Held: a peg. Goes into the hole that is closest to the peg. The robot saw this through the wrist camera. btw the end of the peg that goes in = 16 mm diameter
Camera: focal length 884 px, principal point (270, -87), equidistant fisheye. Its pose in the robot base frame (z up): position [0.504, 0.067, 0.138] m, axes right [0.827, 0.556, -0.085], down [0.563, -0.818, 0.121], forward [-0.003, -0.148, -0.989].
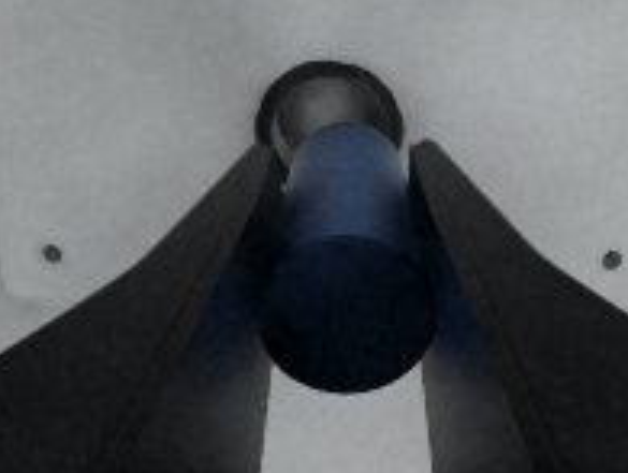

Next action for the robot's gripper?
Tilt the peg's tail end 9° to the far side, pivoting on its leading end. Move the peg 0.27 cm left and 0.40 cm to the near side. Then guide it straight in.
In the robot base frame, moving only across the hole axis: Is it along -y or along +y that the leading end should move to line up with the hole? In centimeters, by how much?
+y, 0.19 cm
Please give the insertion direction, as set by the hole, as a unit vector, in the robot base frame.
[0.00, 0.00, -1.00]
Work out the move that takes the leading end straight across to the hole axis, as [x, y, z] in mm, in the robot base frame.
[-4.5, 1.9, 0.0]
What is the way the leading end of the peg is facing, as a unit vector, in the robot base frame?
[0.10, -0.13, -0.99]
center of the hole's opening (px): (329, 132)
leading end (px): (346, 175)
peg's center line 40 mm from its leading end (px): (342, 277)
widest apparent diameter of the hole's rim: 116 px
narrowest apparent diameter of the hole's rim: 107 px
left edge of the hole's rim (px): (271, 130)
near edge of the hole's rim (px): (331, 76)
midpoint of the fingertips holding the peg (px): (336, 166)
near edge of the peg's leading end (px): (348, 120)
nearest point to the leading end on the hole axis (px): (328, 148)
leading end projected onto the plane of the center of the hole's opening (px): (346, 157)
